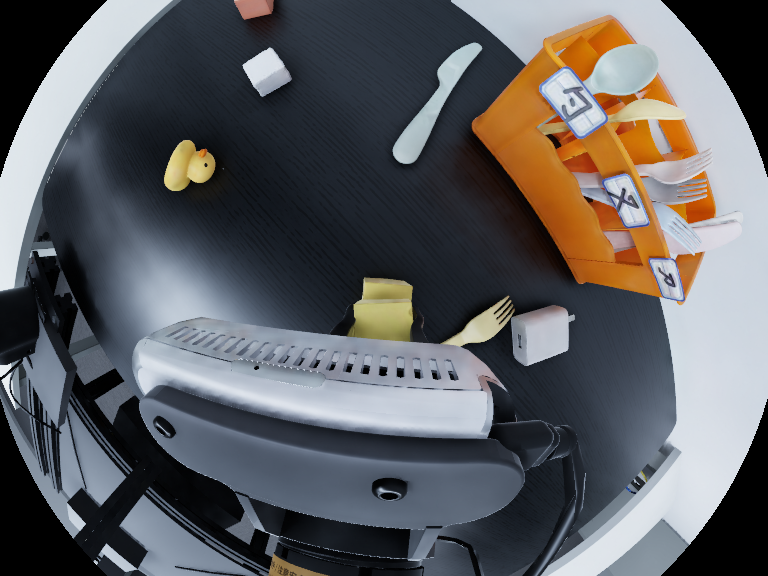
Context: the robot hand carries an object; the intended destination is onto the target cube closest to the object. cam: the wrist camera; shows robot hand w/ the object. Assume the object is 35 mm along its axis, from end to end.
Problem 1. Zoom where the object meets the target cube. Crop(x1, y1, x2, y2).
crop(310, 260, 460, 410)
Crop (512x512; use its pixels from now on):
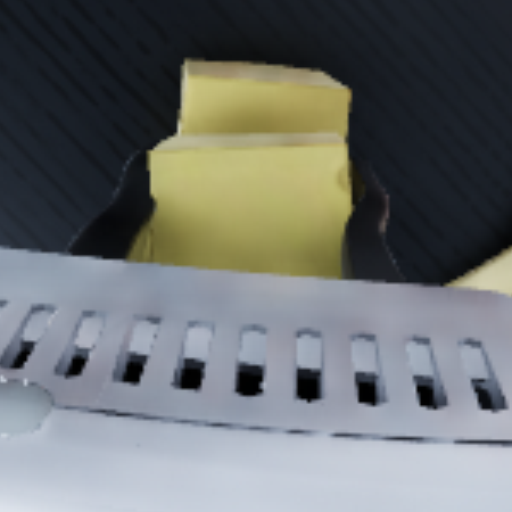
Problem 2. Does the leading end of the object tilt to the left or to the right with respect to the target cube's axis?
Right
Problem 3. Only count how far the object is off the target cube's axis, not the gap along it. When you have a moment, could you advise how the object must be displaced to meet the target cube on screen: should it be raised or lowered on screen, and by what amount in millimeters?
Raised, 9.7 mm
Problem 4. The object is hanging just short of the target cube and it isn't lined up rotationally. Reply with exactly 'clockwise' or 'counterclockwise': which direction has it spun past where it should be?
counterclockwise
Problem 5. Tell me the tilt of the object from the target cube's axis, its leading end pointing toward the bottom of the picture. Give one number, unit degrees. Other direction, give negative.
6
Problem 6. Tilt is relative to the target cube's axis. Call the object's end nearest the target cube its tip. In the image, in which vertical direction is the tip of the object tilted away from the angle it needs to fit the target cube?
Down
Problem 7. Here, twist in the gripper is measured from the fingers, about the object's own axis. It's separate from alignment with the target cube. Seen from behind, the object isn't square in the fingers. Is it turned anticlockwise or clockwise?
anticlockwise
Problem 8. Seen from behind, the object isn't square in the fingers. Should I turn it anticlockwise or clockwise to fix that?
clockwise
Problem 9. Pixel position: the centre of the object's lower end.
[258, 214]
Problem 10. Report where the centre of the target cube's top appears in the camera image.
[261, 163]
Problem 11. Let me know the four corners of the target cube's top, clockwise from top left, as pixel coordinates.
[186, 73], [353, 89], [332, 248], [171, 235]
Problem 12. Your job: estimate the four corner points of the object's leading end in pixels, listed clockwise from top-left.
[172, 134], [341, 131], [343, 291], [178, 294]
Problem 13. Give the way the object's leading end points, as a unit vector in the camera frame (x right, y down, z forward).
[0.03, -0.03, 1.00]
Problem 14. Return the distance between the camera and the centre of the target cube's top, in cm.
19.4 cm
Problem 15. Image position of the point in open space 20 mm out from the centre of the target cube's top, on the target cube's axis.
[268, 185]
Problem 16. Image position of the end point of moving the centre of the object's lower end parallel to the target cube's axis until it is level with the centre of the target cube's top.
[257, 208]
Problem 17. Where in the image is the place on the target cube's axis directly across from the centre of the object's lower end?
[263, 168]
